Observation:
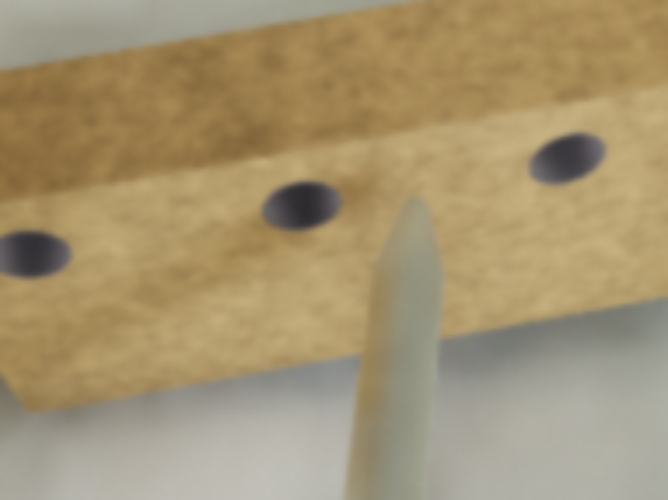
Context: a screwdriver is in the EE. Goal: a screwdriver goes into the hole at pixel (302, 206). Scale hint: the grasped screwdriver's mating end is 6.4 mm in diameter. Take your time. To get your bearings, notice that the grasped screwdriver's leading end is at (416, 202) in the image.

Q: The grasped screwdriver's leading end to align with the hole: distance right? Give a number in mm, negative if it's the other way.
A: -10.8
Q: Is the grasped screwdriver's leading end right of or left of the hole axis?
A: right
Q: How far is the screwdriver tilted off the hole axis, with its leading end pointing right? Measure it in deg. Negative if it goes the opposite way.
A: +16
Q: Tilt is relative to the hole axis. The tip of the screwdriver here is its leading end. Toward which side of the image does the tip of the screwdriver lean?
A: Right
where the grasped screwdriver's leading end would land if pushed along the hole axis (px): (402, 147)
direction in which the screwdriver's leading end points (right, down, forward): [0.10, -0.81, 0.58]
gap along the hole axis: 6.8 mm
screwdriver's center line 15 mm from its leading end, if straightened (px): (450, 340)
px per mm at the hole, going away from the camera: 6.1
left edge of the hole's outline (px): (266, 214)
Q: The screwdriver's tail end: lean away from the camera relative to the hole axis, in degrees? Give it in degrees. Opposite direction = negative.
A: -3
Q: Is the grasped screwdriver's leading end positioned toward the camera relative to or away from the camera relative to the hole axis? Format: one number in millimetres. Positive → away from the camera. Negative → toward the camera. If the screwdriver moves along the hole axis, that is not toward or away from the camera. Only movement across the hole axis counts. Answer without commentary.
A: -5.9
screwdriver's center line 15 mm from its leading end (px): (401, 340)
